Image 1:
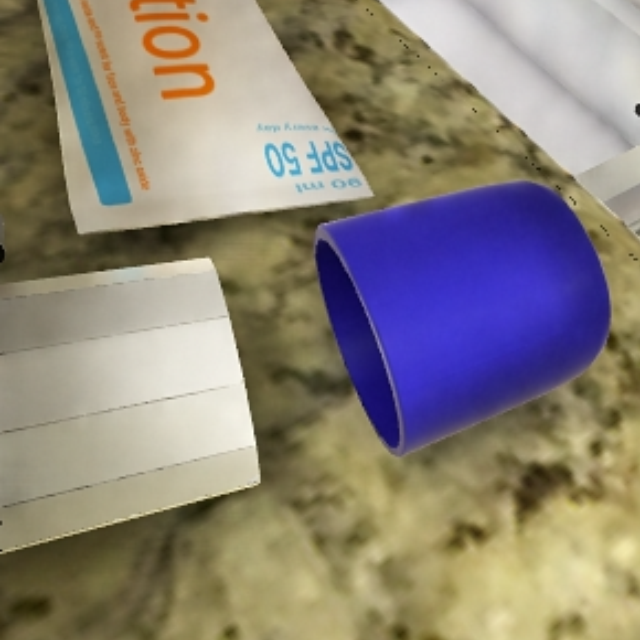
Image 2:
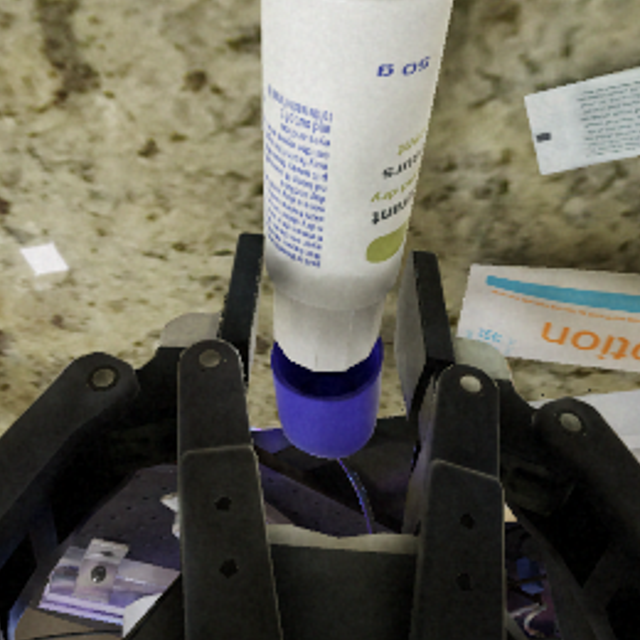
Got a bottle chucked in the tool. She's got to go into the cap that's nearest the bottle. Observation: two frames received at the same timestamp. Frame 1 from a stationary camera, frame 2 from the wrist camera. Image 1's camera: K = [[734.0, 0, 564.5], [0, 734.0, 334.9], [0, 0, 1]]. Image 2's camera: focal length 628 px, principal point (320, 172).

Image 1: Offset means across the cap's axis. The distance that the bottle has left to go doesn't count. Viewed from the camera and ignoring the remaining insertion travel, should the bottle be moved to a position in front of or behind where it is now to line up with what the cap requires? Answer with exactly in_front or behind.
behind
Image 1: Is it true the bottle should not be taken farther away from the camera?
No
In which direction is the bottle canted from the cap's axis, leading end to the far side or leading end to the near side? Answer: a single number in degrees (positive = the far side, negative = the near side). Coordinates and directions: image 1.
2
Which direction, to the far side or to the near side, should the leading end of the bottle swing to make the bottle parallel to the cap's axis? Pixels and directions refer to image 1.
Near side
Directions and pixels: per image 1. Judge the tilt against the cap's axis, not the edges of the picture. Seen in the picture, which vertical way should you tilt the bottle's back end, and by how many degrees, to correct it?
Down, 7°
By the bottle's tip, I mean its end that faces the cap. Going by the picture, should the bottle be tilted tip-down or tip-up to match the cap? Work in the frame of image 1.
tip-up
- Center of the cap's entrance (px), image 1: (356, 345)
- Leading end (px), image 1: (234, 373)
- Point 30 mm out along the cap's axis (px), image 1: (144, 416)
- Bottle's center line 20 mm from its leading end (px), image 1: (66, 407)
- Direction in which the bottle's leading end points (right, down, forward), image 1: [0.87, -0.20, 0.46]
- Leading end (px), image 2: (325, 324)
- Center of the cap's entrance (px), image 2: (327, 352)
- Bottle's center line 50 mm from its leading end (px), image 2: (336, 211)
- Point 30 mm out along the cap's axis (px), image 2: (325, 288)
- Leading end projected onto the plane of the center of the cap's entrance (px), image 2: (326, 360)
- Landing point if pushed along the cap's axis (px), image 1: (355, 333)
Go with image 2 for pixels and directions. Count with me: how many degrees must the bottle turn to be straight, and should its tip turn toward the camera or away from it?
6 degrees, toward the camera.
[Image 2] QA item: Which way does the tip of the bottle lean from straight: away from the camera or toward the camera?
The tip leans 6° away from the camera.
